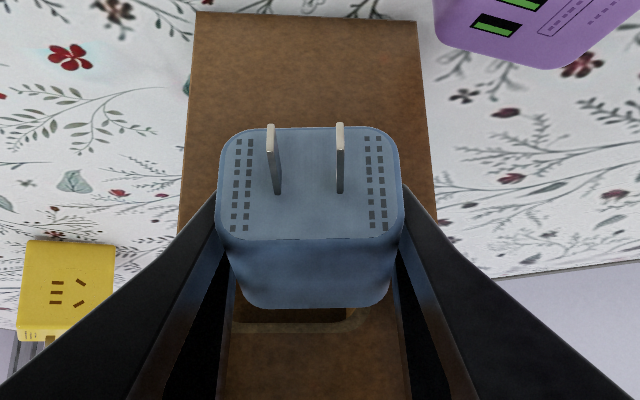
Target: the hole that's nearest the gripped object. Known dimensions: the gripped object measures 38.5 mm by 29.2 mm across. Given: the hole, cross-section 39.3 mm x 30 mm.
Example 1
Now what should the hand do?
Swing the gripped object's rear end 7 degrees right and 5 degrees to the near side, pivoting on its leading end. Shift the gripped object 7 mm left and 2 mm to the near side. Then guide it straight in.
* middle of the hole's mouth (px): (287, 268)
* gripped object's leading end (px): (314, 257)
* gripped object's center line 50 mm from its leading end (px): (306, 151)
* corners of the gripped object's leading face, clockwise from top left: (246, 211), (383, 208), (390, 308), (240, 311)
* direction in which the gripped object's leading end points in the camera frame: [0.02, 0.49, 0.87]
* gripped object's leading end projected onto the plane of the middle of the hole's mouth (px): (312, 265)
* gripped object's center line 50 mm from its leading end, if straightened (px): (335, 177)
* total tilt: 9 degrees
